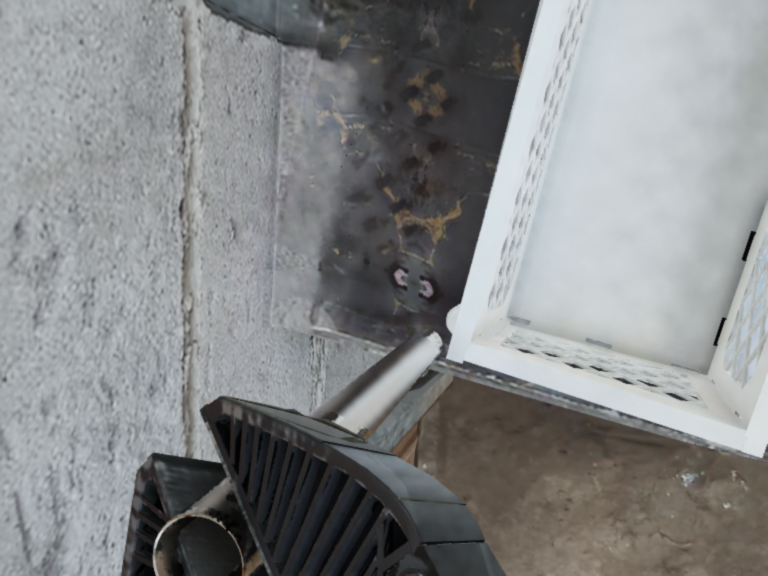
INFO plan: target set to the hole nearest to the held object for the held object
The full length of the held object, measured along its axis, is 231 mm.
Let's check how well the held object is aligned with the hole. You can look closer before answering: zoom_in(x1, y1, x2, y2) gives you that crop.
zoom_in(370, 280, 500, 410)
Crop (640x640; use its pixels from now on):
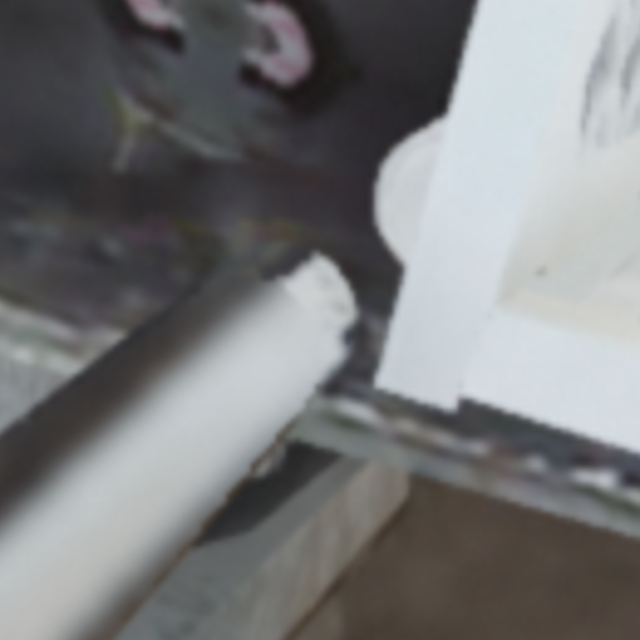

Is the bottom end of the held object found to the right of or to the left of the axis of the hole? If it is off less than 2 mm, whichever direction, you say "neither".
right

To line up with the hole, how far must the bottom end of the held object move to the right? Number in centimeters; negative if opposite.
-0.26

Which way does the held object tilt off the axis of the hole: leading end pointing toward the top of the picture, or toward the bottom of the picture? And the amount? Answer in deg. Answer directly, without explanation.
down, 1°

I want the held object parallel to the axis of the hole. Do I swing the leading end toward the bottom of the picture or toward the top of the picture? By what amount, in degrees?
up, 1°

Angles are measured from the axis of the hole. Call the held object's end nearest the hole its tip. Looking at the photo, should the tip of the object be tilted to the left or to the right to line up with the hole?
To the right.

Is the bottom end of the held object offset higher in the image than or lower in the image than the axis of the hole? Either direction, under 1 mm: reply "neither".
higher
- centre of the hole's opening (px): (451, 205)
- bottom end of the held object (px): (277, 319)
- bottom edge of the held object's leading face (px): (277, 398)
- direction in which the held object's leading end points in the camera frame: [0.21, -0.06, 0.98]
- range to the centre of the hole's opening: 43.2 cm

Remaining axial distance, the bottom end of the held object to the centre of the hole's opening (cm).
Hard to tell from nearly end-on: probably 7.40 to 11.80 cm. A look from the side would settle it.
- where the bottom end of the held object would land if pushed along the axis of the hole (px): (471, 190)
